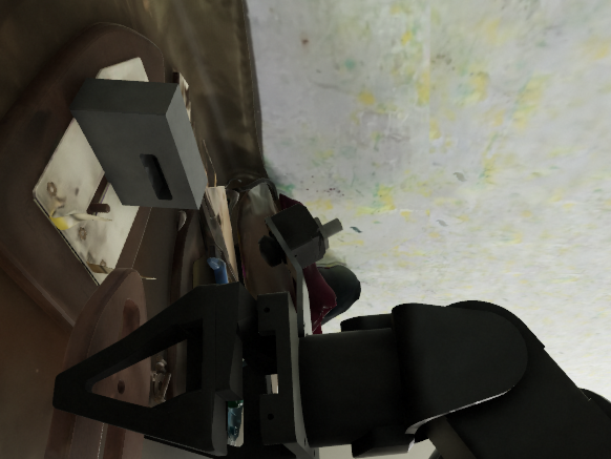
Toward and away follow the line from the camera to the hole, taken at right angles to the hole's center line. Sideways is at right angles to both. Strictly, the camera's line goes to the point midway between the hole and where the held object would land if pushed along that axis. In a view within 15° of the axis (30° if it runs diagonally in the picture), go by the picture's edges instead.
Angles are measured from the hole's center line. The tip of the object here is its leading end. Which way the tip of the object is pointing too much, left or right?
It points too much to the left.
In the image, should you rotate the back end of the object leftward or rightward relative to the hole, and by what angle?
Leftward, 9°
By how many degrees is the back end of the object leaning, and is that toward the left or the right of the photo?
9°, toward the right.
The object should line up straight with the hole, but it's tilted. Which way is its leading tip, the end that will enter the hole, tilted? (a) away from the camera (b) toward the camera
b
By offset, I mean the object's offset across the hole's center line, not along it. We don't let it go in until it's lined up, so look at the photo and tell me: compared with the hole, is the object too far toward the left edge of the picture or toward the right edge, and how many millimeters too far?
Toward the right edge, 4.4 mm
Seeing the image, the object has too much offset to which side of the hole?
The right
